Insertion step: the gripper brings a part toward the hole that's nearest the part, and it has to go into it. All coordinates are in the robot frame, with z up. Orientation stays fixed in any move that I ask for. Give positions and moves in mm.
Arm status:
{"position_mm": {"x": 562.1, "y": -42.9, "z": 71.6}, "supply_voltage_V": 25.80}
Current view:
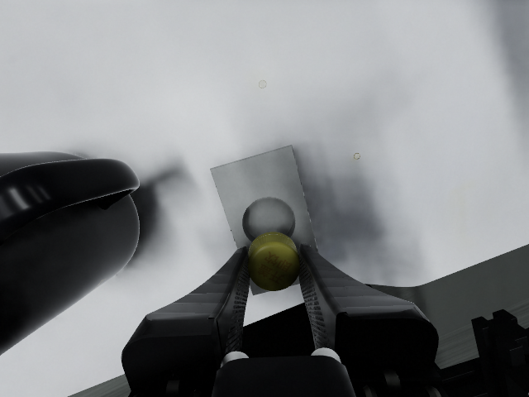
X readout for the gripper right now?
562.1 mm
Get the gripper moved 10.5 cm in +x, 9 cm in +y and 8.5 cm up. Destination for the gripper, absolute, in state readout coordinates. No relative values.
{"x": 667.1, "y": 47.1, "z": 156.6}
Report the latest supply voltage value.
25.80 V
